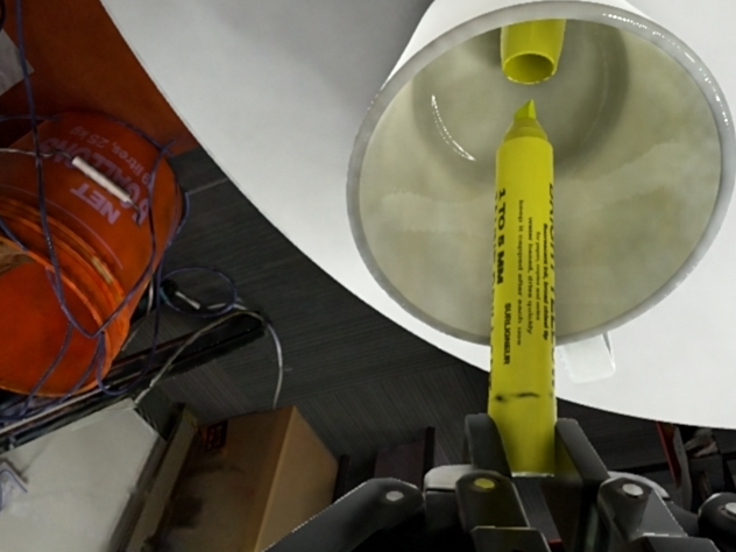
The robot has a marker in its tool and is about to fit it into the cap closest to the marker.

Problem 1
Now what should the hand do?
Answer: Tilt the marker's tail end 4 degrees left and 5 degrees away from the camera, pivoting on its leading end. Then push it straight in.

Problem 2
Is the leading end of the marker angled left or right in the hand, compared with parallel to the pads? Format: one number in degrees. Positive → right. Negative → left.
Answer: 0
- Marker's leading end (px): [526, 102]
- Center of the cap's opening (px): [528, 68]
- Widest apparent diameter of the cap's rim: 50 px
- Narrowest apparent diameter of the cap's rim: 29 px
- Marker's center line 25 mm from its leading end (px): [525, 180]
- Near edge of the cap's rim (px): [530, 53]
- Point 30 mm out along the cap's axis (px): [519, 164]
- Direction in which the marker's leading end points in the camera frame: [0.05, -0.98, 0.18]

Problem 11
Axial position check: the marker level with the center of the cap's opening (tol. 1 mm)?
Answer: No
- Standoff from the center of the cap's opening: 11.8 mm
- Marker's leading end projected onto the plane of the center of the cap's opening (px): [530, 64]
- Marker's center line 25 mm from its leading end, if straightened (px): [518, 183]
